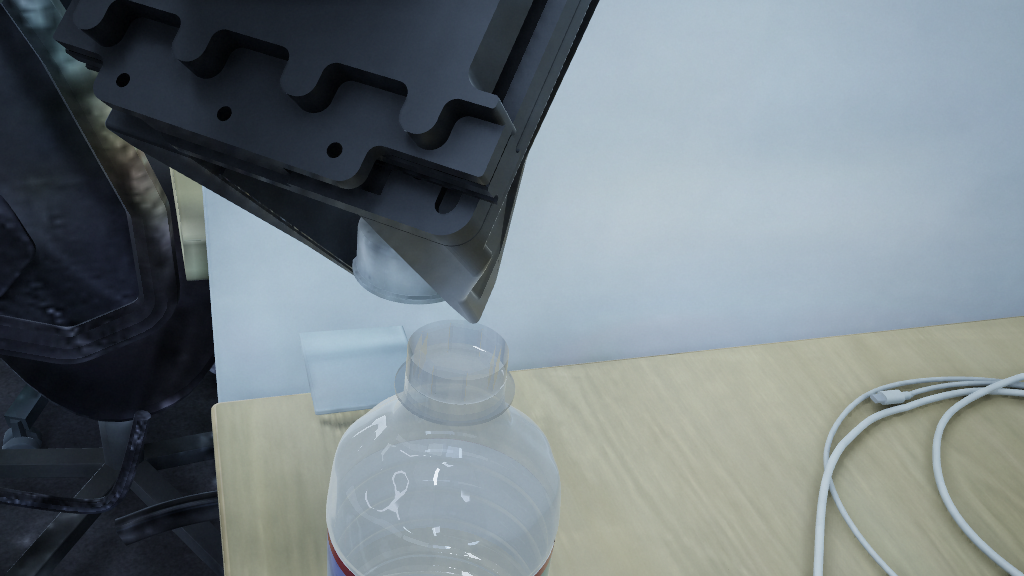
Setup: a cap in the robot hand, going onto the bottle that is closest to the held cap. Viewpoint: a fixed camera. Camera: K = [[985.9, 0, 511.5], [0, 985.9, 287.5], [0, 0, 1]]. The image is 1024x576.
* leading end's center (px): (415, 268)
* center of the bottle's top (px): (458, 347)
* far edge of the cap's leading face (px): (418, 236)
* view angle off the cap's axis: 56 degrees
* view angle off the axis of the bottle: 54 degrees
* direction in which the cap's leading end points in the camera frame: [-0.09, 0.82, 0.57]
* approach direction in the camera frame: [-0.10, 0.84, 0.54]
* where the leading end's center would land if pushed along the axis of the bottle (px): (410, 348)

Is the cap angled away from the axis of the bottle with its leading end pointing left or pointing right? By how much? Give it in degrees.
0 degrees

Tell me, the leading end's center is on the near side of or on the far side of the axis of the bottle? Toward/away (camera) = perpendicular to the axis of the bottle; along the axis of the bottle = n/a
near side

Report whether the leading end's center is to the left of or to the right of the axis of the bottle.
left

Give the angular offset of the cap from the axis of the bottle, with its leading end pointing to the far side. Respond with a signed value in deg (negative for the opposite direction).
2
